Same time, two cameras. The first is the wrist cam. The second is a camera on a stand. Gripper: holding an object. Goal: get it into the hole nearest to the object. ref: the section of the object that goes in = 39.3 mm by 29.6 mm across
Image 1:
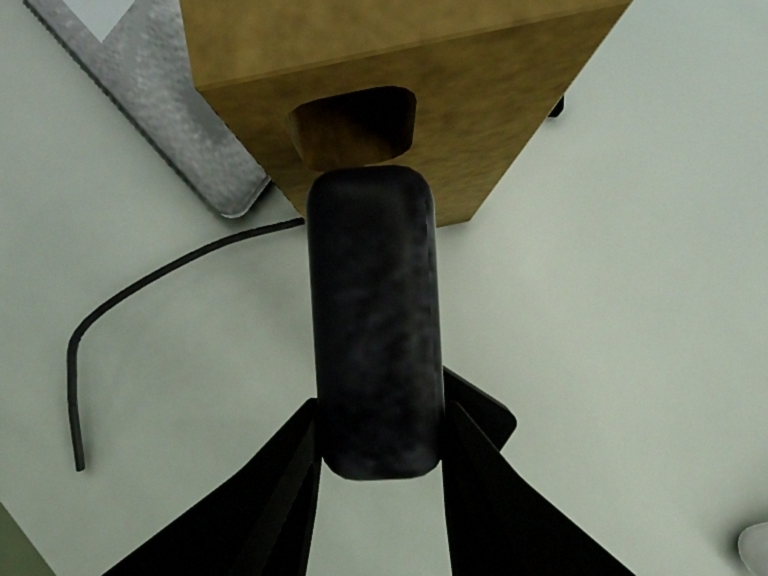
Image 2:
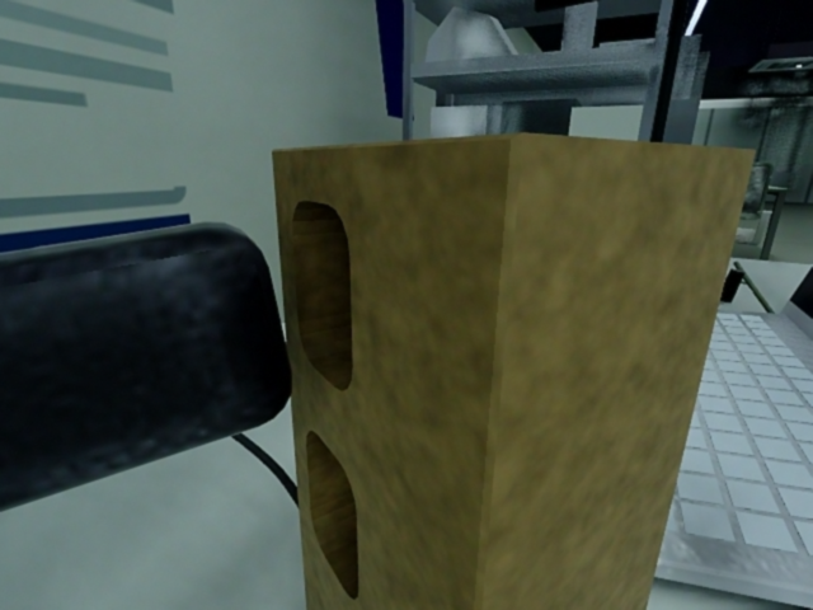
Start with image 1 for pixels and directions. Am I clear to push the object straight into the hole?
No. Swing the object's rear end 9 degrees right and 7 degrees closer to the camera, pivoting on its leading end. Move the object 0.16 cm left and 0.18 cm closer to the camera. Then slide it straight in.
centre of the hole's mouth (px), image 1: [355, 136]
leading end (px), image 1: [370, 177]
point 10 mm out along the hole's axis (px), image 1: [362, 174]
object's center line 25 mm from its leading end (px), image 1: [375, 276]
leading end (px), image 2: [275, 312]
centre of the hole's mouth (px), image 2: [319, 295]
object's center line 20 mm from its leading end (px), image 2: [169, 338]
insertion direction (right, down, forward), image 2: [0.83, -0.16, 0.53]
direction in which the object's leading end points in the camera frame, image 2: [0.90, -0.24, 0.37]
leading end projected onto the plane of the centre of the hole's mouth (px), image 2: [323, 304]
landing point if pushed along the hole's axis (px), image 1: [361, 138]
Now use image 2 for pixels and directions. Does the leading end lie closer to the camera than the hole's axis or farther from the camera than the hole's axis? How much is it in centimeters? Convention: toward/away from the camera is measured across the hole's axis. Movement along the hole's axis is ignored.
0.10 cm closer
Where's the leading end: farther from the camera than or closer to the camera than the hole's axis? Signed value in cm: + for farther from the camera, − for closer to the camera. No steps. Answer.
-0.10
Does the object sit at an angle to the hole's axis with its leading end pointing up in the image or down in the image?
up
